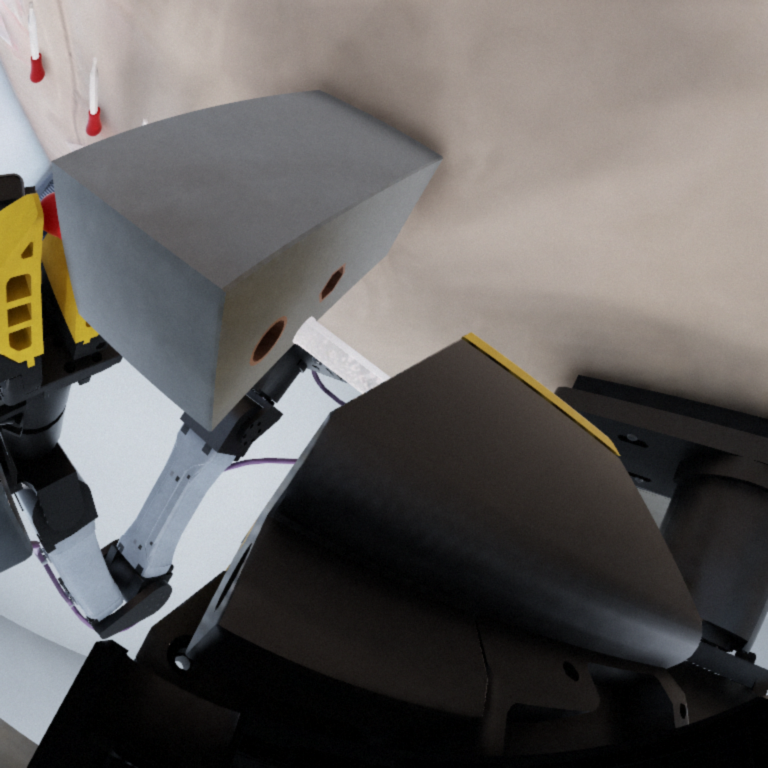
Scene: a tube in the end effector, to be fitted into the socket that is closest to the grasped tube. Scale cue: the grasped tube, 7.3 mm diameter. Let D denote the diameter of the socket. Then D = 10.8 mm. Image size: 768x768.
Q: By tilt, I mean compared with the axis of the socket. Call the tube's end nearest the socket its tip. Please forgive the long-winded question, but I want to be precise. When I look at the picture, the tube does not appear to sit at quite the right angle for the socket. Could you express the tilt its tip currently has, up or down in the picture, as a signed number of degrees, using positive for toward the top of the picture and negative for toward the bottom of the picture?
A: +2°
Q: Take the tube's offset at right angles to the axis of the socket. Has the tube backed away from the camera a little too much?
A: Yes
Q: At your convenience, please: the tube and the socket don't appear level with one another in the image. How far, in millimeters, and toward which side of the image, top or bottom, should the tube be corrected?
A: Toward the bottom, 6.5 mm
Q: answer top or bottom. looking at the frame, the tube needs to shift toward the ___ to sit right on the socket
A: bottom
